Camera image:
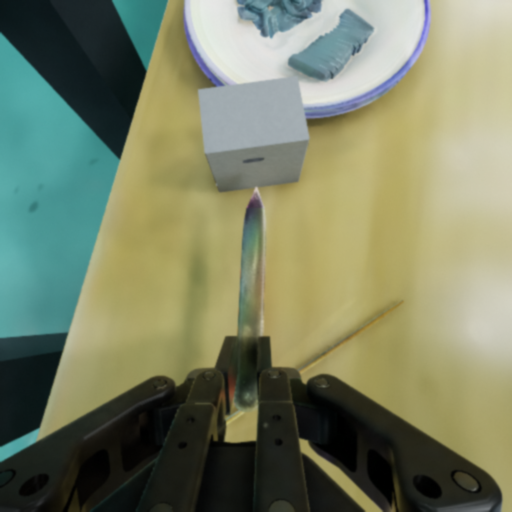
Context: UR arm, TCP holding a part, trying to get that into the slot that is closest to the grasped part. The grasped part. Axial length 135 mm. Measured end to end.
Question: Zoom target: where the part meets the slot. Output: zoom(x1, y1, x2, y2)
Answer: zoom(210, 130, 340, 260)
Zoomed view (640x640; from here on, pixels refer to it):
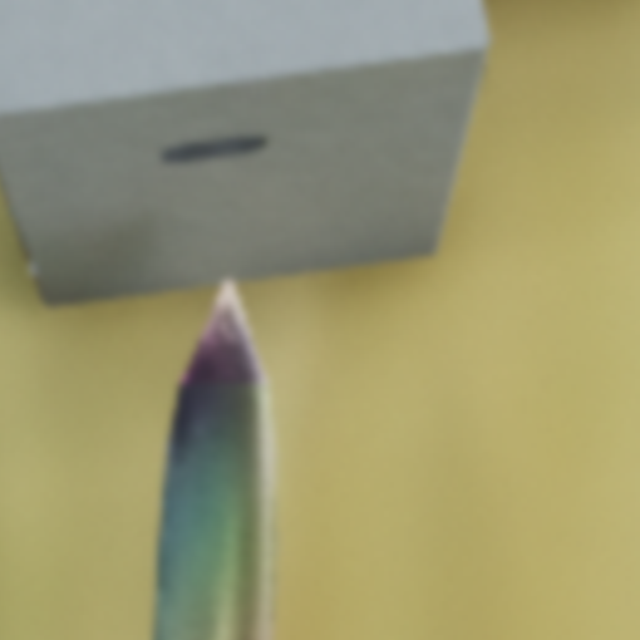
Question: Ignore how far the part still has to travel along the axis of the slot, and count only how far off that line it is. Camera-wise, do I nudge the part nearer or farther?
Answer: farther
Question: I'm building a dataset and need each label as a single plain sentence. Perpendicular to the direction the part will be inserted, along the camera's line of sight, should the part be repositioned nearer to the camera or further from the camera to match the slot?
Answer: It should be repositioned further from the camera.
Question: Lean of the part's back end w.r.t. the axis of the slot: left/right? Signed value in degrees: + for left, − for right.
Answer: 10
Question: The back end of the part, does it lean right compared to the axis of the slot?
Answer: no
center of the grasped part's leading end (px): [228, 279]
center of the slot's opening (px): [212, 149]
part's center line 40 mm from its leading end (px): [215, 569]
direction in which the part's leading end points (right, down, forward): [0.04, -0.97, 0.22]
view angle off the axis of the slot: 59°
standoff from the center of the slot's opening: 22 mm
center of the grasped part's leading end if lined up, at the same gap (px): [232, 292]
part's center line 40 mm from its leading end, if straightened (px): [270, 567]
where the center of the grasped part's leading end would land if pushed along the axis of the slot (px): [207, 134]
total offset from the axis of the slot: 4 mm
